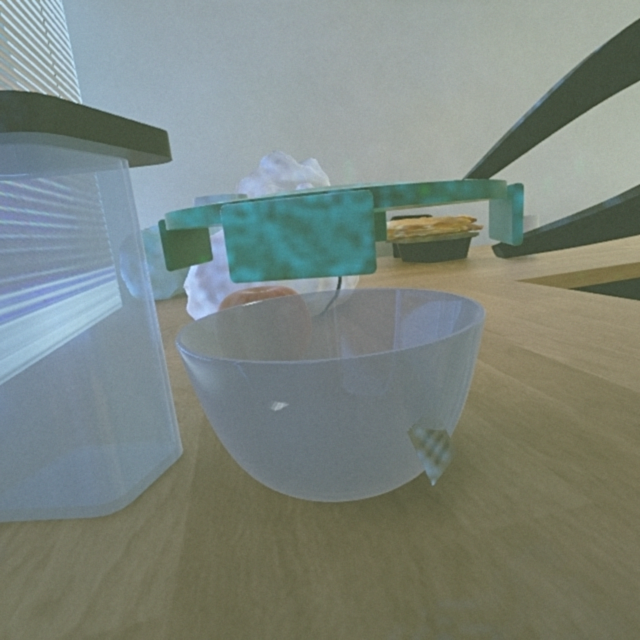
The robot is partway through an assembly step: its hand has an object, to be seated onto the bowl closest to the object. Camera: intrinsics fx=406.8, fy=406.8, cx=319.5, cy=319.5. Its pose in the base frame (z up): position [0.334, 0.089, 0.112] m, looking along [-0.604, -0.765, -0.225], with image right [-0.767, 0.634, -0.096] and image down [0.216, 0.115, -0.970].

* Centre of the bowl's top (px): (327, 313)
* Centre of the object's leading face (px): (336, 255)
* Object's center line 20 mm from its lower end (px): (332, 210)
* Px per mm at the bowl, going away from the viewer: 0.4
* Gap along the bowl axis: 26.7 mm
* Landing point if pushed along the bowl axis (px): (341, 311)
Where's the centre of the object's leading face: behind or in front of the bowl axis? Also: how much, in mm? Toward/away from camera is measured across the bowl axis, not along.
Unclear from this view: probably between 5.0 mm in front and 5.0 mm behind. A closer look or another angle would help.
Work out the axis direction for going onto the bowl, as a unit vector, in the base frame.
[0.00, 0.00, -1.00]
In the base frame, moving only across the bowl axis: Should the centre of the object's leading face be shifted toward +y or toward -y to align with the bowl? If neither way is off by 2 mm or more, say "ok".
-y
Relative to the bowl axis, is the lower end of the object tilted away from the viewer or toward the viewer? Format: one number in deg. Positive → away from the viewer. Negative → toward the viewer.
0.6
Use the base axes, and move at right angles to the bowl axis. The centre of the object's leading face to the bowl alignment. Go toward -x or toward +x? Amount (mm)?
5.9 mm +x
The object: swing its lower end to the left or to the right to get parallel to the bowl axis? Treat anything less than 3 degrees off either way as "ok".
ok
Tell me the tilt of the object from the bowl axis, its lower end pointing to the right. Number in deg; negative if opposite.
-0.3
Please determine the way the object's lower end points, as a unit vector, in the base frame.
[0.00, -0.01, -1.00]
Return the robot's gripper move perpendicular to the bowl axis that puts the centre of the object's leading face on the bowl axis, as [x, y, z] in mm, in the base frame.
[5.9, -2.9, 0.0]
